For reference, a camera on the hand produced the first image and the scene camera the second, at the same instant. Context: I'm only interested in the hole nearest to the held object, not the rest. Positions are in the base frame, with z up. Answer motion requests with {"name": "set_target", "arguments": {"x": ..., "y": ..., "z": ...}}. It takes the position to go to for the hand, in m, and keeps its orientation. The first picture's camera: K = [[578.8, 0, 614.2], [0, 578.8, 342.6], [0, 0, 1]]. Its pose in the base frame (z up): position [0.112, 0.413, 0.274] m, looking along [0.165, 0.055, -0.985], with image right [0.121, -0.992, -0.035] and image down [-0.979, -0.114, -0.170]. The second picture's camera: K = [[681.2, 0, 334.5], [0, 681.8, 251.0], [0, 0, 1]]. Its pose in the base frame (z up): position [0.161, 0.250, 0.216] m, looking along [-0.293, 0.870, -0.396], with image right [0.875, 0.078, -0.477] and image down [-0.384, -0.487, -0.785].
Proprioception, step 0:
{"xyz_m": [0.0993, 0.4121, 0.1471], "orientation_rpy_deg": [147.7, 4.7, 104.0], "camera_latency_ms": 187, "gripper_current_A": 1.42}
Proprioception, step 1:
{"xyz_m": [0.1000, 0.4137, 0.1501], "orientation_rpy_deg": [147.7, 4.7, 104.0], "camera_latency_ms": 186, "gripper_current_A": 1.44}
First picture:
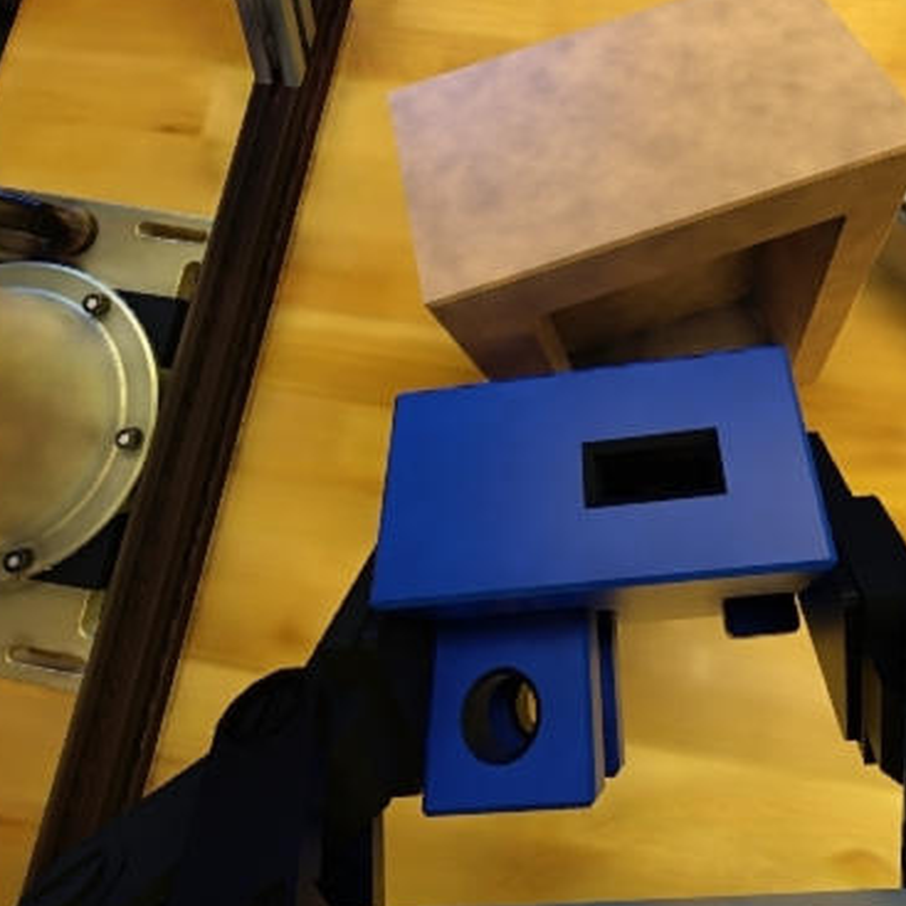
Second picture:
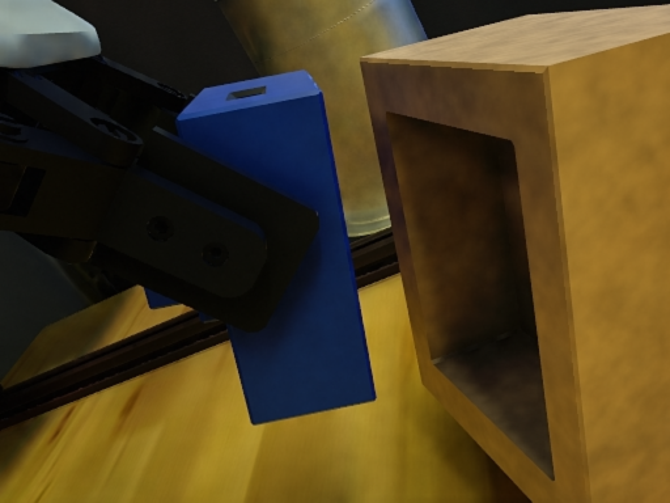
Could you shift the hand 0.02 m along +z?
{"name": "set_target", "arguments": {"x": 0.1000, "y": 0.4137, "z": 0.1701}}

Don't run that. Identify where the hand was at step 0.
[0.0993, 0.4121, 0.1471]
